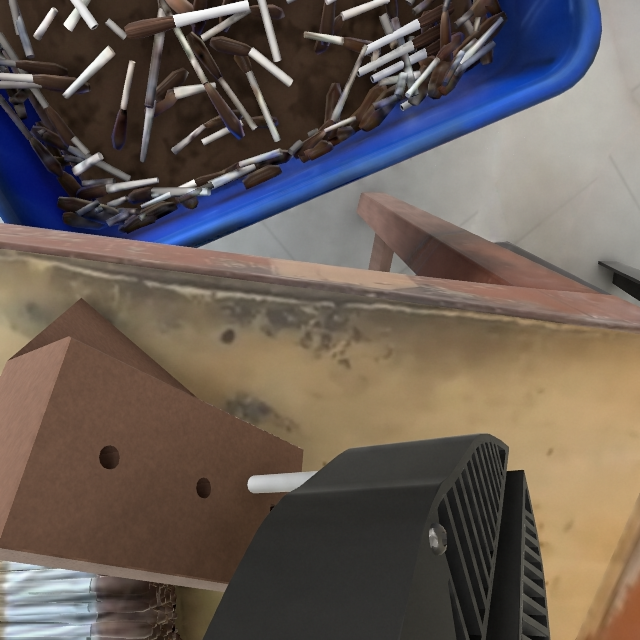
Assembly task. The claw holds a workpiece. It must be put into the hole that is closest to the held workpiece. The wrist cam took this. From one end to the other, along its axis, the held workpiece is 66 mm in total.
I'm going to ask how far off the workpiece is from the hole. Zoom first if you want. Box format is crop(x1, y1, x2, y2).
crop(140, 410, 310, 580)
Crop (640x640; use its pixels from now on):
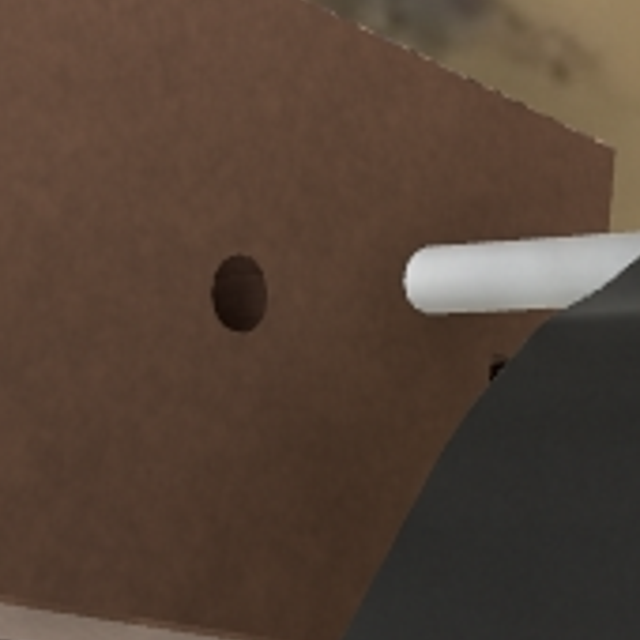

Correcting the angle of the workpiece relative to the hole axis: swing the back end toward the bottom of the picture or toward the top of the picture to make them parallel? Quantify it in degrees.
Up, 2°

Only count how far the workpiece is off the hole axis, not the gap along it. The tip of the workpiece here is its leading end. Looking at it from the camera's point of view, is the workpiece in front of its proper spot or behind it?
front

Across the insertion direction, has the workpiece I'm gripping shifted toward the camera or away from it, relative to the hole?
It has shifted toward the camera.

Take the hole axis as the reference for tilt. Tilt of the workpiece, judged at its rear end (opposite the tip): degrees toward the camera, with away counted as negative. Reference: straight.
2°

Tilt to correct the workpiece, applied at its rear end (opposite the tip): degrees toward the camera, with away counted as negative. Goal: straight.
-2°
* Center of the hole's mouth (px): (240, 294)
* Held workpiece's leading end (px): (425, 280)
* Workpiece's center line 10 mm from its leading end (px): (528, 273)
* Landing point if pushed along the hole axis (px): (213, 303)
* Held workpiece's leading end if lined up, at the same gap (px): (450, 270)
